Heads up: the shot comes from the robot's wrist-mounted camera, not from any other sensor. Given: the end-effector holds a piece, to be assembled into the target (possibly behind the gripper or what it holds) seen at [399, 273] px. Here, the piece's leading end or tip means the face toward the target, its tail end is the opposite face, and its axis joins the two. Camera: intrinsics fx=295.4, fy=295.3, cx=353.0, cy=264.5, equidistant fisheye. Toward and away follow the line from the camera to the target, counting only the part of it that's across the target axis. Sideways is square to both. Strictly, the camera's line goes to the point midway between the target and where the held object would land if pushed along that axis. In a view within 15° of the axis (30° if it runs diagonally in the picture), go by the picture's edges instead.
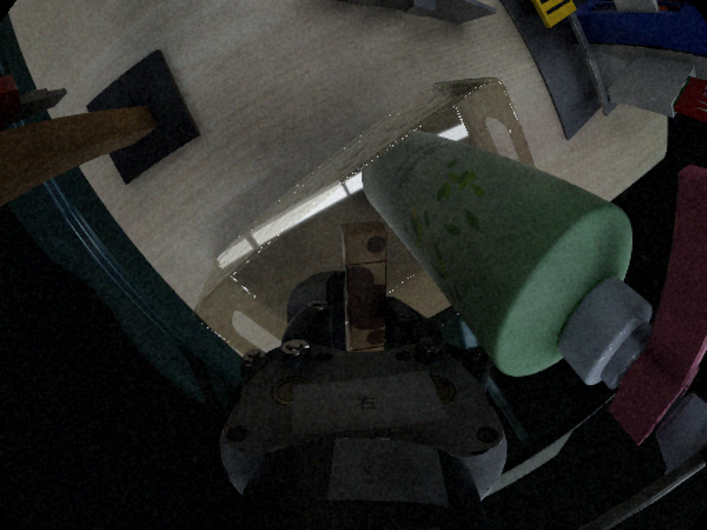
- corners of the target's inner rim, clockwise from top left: [191, 315], [497, 77], [551, 237], [324, 399]
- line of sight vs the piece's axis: 37°
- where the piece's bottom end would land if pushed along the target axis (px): [357, 280]
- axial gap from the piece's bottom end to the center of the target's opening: 15.0 mm
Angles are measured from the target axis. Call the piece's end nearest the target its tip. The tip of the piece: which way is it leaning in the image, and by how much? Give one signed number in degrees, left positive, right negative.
-3°
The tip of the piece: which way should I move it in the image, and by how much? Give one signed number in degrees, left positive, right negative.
3°
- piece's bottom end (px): [362, 293]
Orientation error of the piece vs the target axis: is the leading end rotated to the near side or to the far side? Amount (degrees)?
far side, 2°
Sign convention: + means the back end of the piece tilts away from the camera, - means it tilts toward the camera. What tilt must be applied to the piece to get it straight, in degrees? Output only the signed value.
+2
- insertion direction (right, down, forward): [-0.21, -0.50, 0.84]
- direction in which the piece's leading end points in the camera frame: [-0.15, -0.50, 0.86]
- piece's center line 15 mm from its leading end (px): [367, 308]
